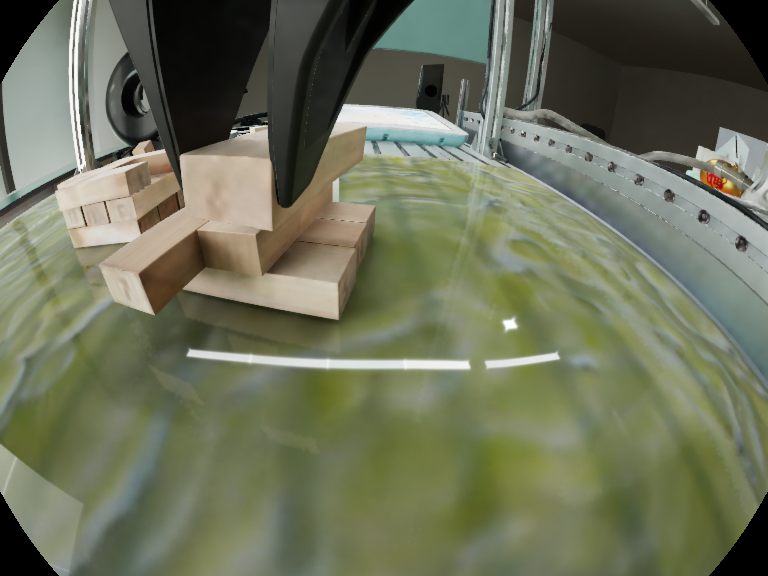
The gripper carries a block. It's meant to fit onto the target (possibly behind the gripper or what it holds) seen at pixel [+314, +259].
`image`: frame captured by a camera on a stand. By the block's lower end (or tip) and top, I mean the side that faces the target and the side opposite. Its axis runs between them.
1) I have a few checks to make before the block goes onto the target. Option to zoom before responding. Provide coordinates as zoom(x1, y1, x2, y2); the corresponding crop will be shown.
zoom(120, 50, 390, 320)
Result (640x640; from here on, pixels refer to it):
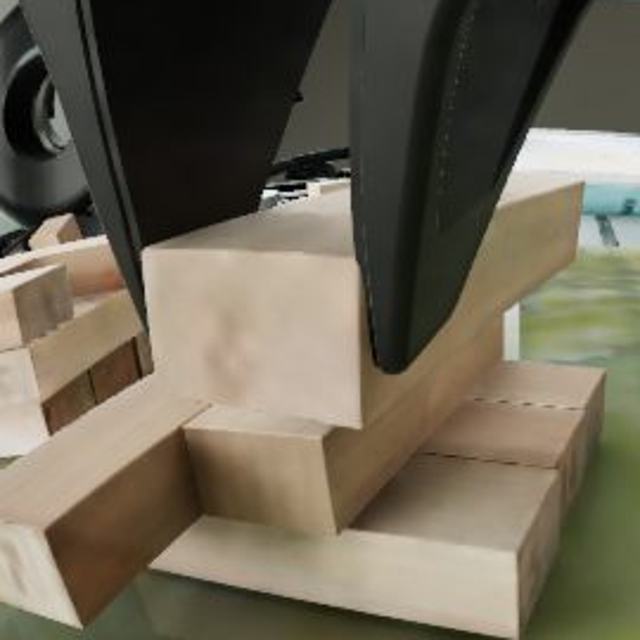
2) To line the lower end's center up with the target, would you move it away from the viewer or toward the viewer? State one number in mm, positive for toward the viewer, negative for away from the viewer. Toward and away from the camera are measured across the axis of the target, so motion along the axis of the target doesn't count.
+3.6
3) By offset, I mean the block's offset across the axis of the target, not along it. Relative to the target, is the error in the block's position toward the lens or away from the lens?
Away from the lens
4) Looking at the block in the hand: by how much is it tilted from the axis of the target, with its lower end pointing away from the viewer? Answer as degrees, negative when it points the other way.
+2
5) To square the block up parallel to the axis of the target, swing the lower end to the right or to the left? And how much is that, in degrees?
Right, 4°
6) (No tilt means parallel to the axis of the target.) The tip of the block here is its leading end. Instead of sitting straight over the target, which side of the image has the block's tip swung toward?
Left
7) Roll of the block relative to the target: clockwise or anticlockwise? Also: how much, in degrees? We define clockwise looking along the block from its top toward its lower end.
Clockwise, 1°
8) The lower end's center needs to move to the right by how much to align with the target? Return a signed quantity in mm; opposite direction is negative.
+4.1
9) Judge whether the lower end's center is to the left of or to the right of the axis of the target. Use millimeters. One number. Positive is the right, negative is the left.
-4.1
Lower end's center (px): (420, 302)
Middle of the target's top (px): (459, 496)
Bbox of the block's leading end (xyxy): [156, 245, 575, 432]
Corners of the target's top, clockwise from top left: (416, 451), (564, 469), (518, 556), (344, 529)
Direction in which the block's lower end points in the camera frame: [-0.14, 0.80, 0.58]
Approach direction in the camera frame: [-0.07, 0.82, 0.57]
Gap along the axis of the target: 28.1 mm
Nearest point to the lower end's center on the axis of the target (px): (452, 307)
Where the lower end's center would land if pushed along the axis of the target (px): (431, 487)
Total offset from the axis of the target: 5.5 mm
